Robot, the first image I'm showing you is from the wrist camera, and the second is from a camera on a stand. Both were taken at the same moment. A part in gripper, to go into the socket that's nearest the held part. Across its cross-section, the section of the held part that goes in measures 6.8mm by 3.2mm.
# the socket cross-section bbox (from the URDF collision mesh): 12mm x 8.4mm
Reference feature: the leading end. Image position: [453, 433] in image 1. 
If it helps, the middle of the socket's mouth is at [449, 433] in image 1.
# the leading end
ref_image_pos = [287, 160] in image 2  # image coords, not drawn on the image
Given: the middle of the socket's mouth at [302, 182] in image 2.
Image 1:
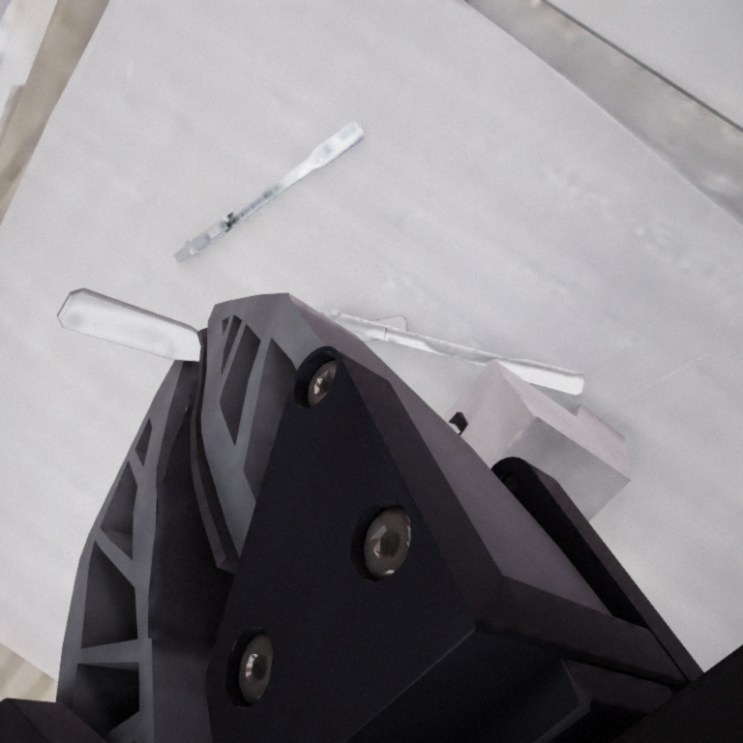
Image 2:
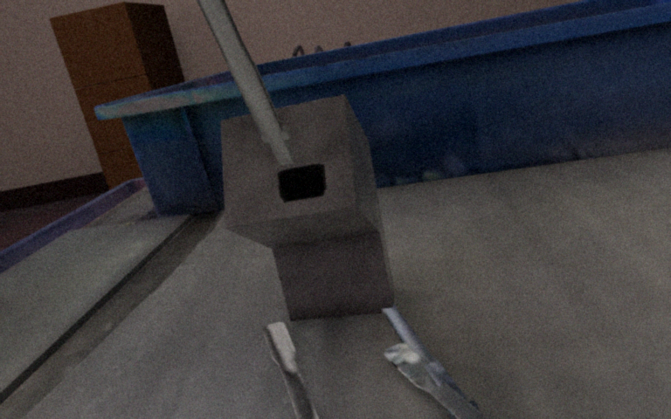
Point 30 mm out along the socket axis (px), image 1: [365, 382]
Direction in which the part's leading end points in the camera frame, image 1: [0.68, 0.26, 0.69]
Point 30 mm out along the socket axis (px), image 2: [259, 144]
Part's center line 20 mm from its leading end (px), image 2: [261, 104]
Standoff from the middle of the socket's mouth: 0.29 cm
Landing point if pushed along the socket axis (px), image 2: [290, 164]
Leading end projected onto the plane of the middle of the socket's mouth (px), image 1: [461, 437]
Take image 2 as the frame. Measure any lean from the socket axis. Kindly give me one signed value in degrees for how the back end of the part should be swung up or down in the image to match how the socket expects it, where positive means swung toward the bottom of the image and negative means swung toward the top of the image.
+24°
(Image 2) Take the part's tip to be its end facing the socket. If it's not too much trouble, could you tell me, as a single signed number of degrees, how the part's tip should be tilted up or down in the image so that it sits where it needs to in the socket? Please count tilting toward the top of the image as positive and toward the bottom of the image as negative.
+24°
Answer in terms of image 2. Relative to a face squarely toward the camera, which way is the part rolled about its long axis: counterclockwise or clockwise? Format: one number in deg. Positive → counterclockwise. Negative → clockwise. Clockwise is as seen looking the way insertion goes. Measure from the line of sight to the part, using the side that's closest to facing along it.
-23
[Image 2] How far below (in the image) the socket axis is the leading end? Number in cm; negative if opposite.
-0.56
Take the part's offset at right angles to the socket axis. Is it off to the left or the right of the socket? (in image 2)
left
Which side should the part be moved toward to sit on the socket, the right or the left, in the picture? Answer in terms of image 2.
right
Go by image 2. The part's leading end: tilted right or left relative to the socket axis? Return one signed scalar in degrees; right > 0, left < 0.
1
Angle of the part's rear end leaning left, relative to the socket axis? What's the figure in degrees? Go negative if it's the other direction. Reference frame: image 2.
1
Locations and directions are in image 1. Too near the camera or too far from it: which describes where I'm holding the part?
Too near the camera.
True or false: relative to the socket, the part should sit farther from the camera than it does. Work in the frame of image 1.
True
